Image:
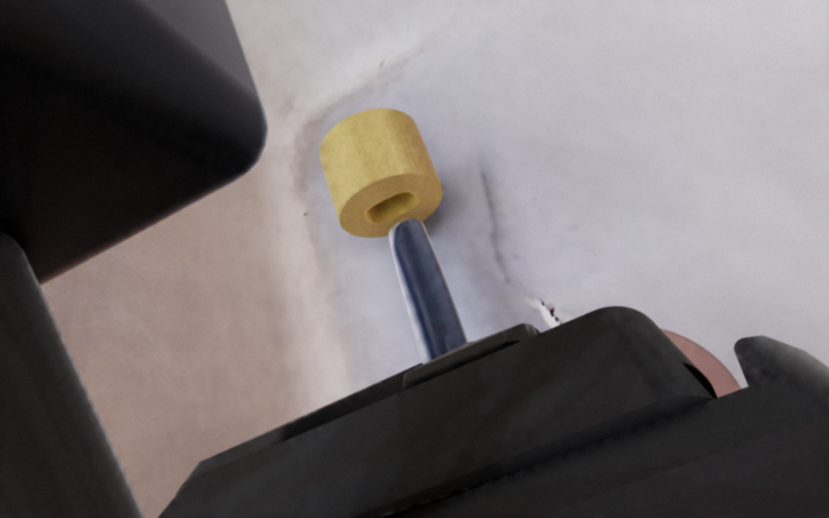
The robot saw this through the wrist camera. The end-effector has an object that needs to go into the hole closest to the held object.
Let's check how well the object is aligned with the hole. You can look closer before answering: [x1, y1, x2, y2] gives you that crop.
[300, 130, 530, 360]
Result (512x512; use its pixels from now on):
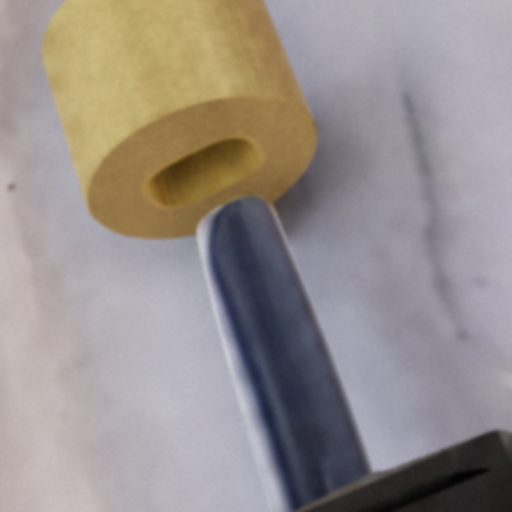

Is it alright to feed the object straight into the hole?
No. Swing the object's tail end 11° to the far side, pivoting on its leading end. Move the object 2.0 mm left and 2.3 mm to the near side. Then slide it straight in.

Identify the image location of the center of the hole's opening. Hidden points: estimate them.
[204, 173]

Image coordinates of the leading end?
[231, 209]

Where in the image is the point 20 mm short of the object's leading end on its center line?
[264, 311]

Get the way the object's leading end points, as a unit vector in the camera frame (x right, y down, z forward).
[-0.25, -0.76, 0.59]

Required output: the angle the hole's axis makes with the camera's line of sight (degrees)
59°

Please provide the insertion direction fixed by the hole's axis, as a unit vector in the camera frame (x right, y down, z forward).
[-0.31, -0.85, 0.43]

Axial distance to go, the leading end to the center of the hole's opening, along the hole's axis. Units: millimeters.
6.3 mm

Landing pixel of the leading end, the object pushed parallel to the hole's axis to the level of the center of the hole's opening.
[219, 176]

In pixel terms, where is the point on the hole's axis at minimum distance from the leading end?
[216, 206]
